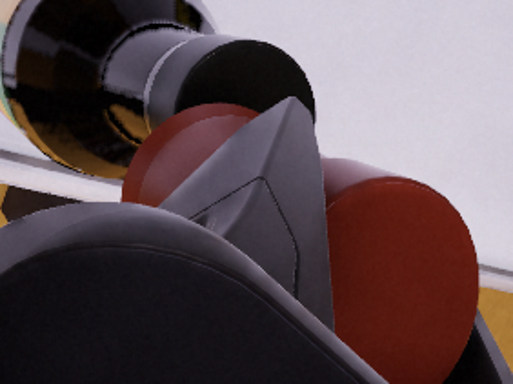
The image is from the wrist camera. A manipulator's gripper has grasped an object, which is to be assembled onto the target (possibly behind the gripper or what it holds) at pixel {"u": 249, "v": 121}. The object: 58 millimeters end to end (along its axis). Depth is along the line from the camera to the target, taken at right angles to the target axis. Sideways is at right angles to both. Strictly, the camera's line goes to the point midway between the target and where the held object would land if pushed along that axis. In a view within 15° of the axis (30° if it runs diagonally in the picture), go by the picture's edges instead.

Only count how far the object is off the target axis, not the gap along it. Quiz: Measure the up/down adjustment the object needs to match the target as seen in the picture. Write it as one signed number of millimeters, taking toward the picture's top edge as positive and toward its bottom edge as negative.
+16.8 mm
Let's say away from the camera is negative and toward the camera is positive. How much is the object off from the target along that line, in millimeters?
+1.6 mm
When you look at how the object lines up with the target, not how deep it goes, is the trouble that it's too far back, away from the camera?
No
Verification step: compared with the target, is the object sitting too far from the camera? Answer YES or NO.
NO
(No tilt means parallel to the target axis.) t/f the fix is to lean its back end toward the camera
false
